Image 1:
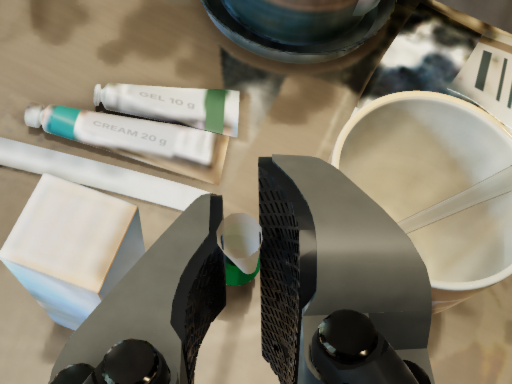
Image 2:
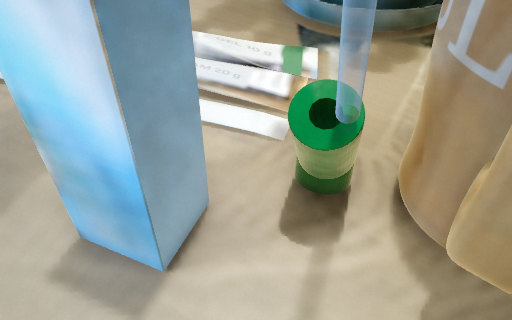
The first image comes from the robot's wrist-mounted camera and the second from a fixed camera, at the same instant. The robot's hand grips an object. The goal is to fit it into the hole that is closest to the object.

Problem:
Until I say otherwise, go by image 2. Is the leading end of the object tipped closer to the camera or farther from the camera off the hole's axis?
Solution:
closer

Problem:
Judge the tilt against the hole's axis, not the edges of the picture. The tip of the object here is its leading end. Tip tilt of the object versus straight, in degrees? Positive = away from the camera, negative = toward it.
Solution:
-14°

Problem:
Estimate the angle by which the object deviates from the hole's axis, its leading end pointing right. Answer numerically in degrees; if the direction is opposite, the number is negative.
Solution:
-1

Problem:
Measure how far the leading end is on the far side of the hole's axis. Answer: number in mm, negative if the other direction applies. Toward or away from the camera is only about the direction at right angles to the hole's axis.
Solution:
-2

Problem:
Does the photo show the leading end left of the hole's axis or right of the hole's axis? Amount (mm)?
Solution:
right, 7 mm

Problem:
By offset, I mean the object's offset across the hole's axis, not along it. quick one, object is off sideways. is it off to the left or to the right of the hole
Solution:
to the right
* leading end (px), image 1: (248, 266)
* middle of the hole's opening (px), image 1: (234, 260)
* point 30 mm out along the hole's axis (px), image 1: (230, 274)
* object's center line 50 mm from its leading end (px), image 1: (247, 262)
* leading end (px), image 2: (347, 113)
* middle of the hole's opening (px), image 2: (325, 113)
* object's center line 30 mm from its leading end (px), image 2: (354, 48)
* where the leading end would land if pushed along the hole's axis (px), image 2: (346, 118)
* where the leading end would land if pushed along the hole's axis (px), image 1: (248, 264)

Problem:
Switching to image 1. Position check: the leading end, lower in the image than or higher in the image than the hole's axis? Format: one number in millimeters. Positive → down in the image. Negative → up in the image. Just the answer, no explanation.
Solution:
+2
